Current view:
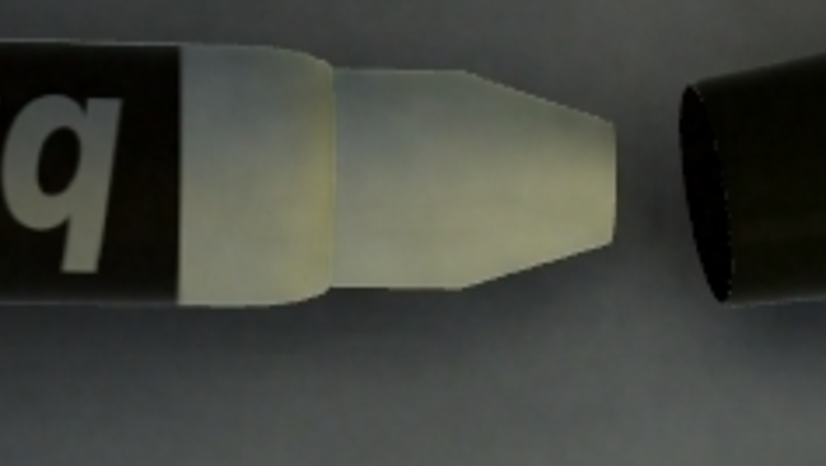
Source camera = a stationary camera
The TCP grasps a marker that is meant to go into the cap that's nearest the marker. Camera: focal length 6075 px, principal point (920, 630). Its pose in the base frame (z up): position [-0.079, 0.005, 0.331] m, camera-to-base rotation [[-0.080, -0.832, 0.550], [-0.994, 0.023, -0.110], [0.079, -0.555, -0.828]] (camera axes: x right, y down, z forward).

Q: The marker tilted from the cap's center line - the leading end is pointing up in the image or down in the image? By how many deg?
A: 10° down
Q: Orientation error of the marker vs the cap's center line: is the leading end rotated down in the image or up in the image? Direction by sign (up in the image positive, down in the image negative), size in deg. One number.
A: -10
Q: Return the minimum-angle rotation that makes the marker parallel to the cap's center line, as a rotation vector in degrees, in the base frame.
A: [-2, 0, 11]
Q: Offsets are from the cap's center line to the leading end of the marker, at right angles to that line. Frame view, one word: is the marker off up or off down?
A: up
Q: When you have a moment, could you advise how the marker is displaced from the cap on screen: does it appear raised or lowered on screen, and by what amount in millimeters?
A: Raised, 1.8 mm
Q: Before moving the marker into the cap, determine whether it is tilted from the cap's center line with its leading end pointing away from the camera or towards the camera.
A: Towards
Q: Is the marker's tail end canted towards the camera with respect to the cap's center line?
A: No
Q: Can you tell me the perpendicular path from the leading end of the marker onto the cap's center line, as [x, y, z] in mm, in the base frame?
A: [-1.0, -0.2, -1.6]
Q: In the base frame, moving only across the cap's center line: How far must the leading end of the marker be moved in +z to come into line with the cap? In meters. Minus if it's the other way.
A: -0.0016
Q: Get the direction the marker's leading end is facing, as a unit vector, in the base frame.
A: [-0.01, -1.00, -0.04]
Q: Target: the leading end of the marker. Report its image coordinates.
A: (611, 182)
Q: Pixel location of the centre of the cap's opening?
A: (709, 194)
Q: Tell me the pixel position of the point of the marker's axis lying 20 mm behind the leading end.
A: (309, 177)
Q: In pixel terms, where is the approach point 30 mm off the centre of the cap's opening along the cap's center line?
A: (266, 264)
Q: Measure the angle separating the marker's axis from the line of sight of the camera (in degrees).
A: 85
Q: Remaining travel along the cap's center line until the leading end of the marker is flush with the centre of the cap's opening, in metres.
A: 0.0065 m
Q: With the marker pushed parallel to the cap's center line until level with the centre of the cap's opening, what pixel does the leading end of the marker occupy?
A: (706, 167)
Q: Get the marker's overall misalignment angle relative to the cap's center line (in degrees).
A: 11
